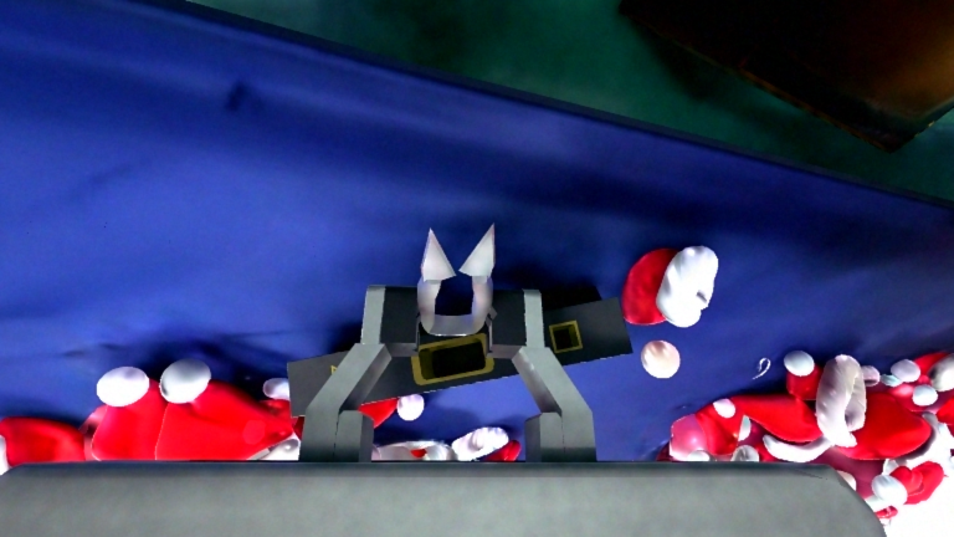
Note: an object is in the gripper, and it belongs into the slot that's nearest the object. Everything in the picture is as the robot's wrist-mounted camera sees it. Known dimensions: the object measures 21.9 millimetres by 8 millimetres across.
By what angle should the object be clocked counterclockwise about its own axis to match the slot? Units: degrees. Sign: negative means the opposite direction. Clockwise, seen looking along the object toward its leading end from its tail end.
9
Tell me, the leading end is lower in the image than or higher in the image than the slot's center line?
higher
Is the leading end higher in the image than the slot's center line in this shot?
yes
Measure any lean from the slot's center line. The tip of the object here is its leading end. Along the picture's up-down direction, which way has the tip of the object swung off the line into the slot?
Downward
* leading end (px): (451, 326)
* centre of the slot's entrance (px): (451, 359)
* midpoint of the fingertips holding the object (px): (454, 289)
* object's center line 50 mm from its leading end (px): (455, 295)
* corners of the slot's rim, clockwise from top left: (417, 349), (480, 337), (486, 368), (422, 380)
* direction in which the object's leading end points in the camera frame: [-0.08, 0.31, 0.95]
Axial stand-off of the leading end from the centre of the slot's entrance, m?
Hard to tell from nearly end-on: roughly 0.0000 to 0.0090 m. A look from the side would settle it.
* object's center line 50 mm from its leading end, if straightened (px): (421, 310)
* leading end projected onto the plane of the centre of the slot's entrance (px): (454, 327)
